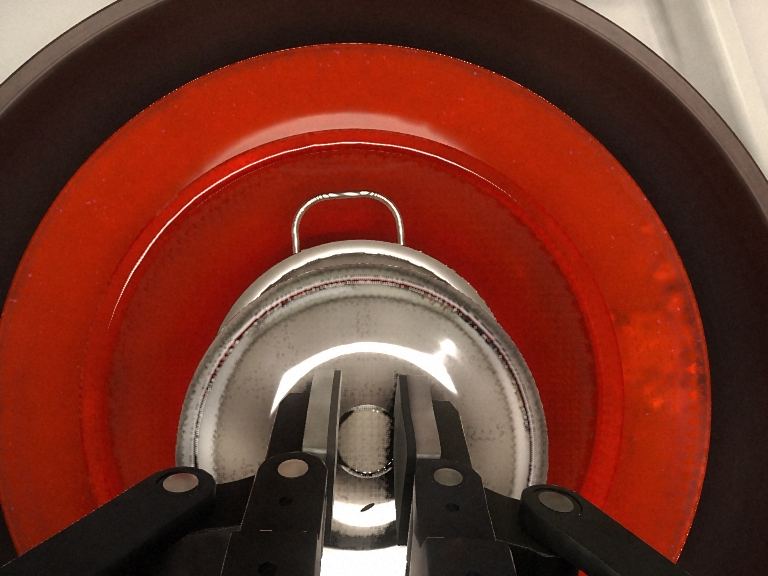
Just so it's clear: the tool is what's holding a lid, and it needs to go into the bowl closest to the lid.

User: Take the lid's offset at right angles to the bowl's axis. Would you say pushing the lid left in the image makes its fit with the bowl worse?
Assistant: No
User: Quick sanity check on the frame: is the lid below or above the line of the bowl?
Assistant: Below
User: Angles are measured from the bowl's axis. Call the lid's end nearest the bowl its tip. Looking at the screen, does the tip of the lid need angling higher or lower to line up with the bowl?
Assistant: Higher
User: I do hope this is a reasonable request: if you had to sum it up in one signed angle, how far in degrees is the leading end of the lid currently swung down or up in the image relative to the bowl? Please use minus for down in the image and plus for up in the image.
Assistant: -7°
